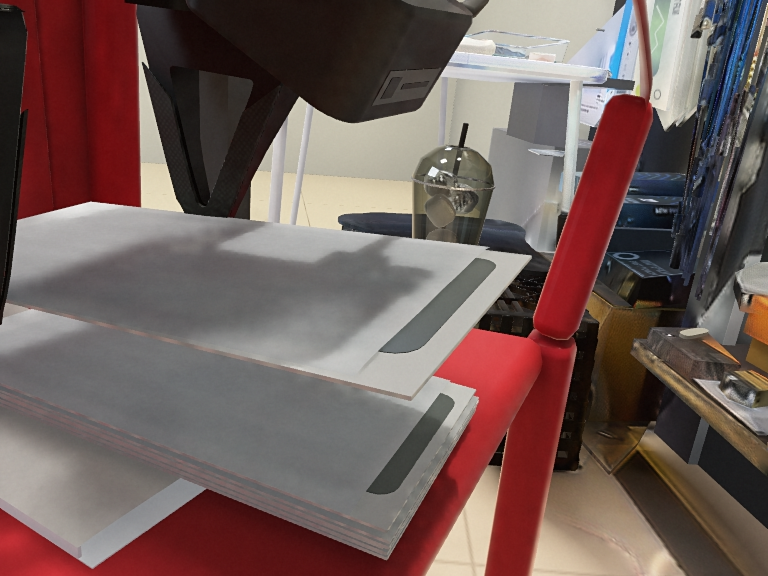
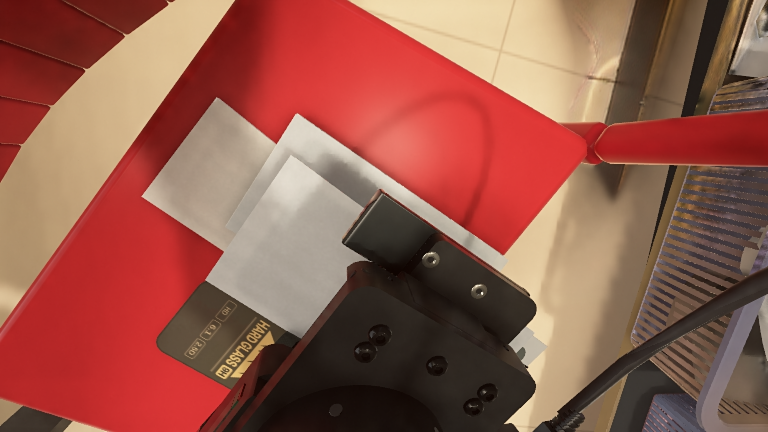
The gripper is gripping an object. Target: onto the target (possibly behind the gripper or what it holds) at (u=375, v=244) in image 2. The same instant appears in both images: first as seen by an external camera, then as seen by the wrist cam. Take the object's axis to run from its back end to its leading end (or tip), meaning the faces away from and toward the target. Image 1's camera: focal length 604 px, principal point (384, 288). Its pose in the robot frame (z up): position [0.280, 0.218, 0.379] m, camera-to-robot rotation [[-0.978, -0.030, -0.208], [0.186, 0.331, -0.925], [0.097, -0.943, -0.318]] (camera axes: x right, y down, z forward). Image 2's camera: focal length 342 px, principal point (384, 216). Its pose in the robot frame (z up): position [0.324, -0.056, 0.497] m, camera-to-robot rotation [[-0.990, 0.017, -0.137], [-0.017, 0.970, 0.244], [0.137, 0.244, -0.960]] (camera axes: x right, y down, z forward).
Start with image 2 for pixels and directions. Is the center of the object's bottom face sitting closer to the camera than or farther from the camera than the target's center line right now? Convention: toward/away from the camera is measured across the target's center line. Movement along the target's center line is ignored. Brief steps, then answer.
Image 2: leading end at (384, 313), target at (375, 244)
Image 1: leading end at (188, 262), target at (197, 365)
Let g be the gap along the axis, d the offset away from image 2's camera, and s the offset to the right in image 2
s ≈ -7.5 mm
In image 2 it looks 38.5 mm out along the axis: 0.34 g + 0.94 d + 0.04 s = 38.5
In image 1 it looks 29.3 mm out along the axis: 0.9 g - 0.44 d + 0.08 s = 29.3
Solving: g = 45.4 mm, d = 24.9 mm
Answer: Farther
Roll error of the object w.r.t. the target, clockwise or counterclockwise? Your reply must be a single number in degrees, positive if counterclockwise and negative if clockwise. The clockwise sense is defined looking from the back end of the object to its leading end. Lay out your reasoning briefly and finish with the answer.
Across its leading end, its midline runs from (250, 220) to (498, 392)
Matched to the target, that would run from (245, 228) to (503, 387)
So it's rolled about 3° clockwise
Answer: -3
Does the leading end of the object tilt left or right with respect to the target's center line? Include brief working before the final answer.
Leading end at (384, 313)
10 mm back along its center line: (384, 323)
If it were straight, that would be at (386, 323)
The difference has a component of 2.3 px left
At about 1.87 px/mm, that's 2.3 / 1.87 = 1.2 mm
Its back end leans asin(1.2 / 10) = 7° that way, so its leading end points right
Answer: Right
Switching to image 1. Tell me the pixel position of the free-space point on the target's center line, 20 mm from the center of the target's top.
(197, 311)
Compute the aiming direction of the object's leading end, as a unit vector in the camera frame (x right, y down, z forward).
[0.02, 0.93, 0.36]
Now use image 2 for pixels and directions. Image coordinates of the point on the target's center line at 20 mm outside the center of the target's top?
(379, 254)
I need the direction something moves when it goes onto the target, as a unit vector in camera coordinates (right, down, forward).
[-0.14, -0.24, 0.96]
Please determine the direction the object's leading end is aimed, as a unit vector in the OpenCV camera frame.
[-0.02, -0.26, 0.97]
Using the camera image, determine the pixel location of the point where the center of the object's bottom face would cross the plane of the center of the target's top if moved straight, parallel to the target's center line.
(375, 279)
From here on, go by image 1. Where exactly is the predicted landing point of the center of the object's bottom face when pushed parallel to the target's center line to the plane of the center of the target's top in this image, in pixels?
(188, 402)
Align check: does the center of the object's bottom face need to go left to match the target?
No
